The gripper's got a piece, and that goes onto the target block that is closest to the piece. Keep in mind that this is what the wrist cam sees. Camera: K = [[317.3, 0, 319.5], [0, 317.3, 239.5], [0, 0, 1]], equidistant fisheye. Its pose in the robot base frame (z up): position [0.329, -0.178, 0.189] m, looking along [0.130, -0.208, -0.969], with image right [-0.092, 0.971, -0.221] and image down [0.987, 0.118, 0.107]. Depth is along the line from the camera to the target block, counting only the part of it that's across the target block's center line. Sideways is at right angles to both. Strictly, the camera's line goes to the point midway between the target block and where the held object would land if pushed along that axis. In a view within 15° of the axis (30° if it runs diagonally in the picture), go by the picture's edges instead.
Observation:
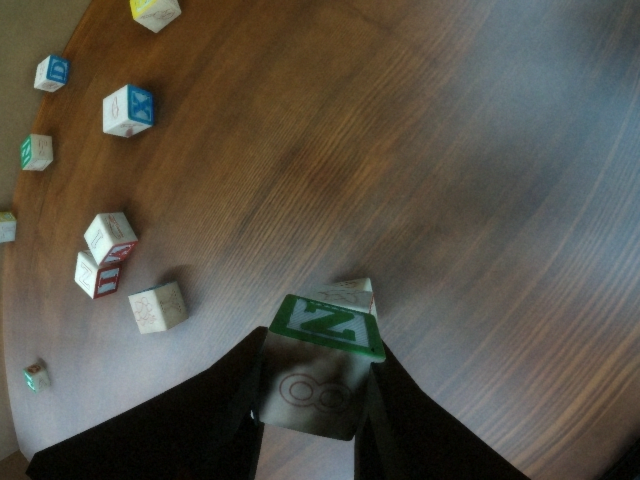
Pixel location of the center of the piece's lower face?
(320, 342)
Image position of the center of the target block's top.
(332, 334)
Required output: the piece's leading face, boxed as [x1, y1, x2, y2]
[270, 292, 374, 386]
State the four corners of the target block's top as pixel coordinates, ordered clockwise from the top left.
(301, 298), (370, 309), (361, 368), (296, 356)
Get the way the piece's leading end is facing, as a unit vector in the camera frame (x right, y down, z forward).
[0.06, -0.14, 0.99]
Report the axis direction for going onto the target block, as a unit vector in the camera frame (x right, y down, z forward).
[0.22, -0.11, 0.97]
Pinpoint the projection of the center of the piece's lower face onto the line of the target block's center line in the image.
(315, 368)
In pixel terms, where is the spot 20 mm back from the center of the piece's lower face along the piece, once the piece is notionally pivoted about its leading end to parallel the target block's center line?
(305, 370)
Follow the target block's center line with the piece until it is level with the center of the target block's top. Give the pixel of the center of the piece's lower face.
(336, 313)
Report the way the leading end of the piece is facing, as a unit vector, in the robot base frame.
[-0.02, -0.16, -0.99]
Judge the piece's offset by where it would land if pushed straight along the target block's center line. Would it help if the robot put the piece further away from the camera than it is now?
Yes
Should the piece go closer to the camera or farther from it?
Farther
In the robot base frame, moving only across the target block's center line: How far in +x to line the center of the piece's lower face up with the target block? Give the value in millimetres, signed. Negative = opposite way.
10.6
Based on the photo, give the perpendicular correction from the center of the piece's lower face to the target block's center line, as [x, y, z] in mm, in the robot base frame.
[10.6, -0.8, 0.0]
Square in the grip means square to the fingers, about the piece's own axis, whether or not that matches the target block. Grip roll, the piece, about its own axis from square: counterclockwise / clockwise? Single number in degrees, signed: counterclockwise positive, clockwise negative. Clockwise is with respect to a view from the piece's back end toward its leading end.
-9
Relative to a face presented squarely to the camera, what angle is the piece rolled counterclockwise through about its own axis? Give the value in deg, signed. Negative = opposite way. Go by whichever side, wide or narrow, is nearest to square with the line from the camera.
-7
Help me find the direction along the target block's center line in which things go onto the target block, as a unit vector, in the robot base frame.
[0.00, 0.00, -1.00]
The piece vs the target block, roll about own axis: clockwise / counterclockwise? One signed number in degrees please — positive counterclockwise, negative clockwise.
-9
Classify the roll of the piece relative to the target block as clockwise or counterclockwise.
Clockwise
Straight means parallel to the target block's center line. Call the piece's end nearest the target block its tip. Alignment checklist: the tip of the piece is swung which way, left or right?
left
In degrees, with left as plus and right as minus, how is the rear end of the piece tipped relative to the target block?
-9°
